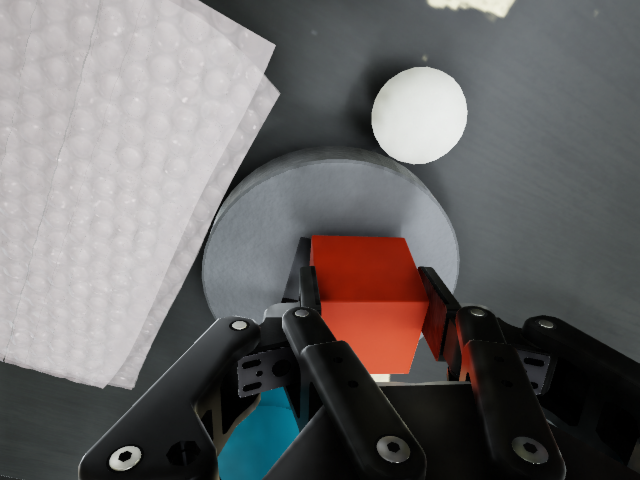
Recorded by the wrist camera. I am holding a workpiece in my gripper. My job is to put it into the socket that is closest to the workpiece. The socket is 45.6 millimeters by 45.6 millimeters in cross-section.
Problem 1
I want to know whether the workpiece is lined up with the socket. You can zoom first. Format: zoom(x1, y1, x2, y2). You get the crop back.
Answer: zoom(230, 140, 470, 380)
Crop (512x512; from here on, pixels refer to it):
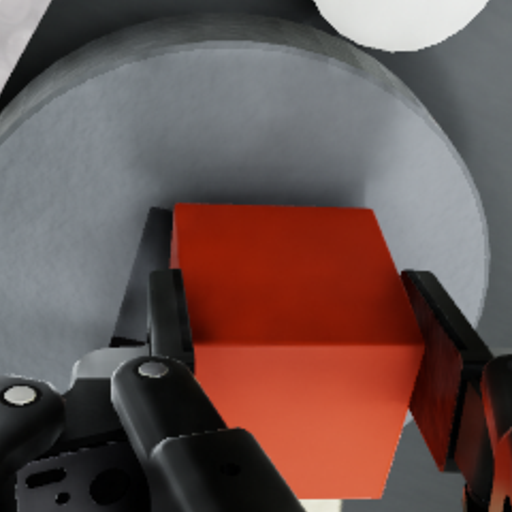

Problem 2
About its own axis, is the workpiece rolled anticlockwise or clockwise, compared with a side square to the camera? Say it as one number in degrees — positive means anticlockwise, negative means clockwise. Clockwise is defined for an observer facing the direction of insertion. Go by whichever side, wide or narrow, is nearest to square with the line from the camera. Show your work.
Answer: Across its leading end, its midline runs from (168, 280) to (355, 283)
Square to the camera, that would run from (170, 299) to (356, 264)
So it's rolled about 15° clockwise
Final answer: -15

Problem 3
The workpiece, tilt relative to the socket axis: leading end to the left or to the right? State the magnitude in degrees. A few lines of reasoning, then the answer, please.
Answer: Leading end at (263, 281)
30 mm back along its center line: (281, 376)
If it were straight, that would be at (282, 365)
The difference has a component of 2.4 px to the left
At about 4.95 px/mm, that's 2.4 / 4.95 = 0.5 mm
Its tail end leans asin(0.5 / 30) = 1° that way, so its leading end points to the right
Final answer: Right, 1 deg

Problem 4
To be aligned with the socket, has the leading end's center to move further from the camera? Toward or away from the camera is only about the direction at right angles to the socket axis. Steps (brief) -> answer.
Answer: Leading end at (263, 281), socket at (218, 306)
Gap along the axis ≈ 4.6 mm
Pushed straight in, it lands at (260, 270)
Its miss has a component of 27.3 px nearer to the camera
Scale that way ≈ 3.45 px/mm
Offset = 27.3 / 3.45 = 7.9 mm
Final answer: Yes

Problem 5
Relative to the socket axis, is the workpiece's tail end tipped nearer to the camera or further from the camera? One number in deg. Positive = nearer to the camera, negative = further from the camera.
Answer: -6

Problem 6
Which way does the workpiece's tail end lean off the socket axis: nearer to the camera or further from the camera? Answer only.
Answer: Further

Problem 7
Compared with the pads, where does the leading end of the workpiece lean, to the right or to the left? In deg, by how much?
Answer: Left, 1 deg

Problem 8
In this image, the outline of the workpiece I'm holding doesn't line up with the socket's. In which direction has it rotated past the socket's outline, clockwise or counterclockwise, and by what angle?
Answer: Counterclockwise, 12°.

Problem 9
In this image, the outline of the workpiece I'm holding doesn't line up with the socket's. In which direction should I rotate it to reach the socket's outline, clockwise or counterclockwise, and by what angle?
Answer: Clockwise, 12°.

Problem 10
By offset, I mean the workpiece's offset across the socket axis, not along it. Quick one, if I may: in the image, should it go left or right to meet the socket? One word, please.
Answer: left

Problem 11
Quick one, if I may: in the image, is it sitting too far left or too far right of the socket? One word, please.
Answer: right

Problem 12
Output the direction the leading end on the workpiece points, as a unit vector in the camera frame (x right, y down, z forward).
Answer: [-0.06, -0.57, 0.82]

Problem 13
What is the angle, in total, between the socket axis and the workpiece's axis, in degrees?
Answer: 6 deg
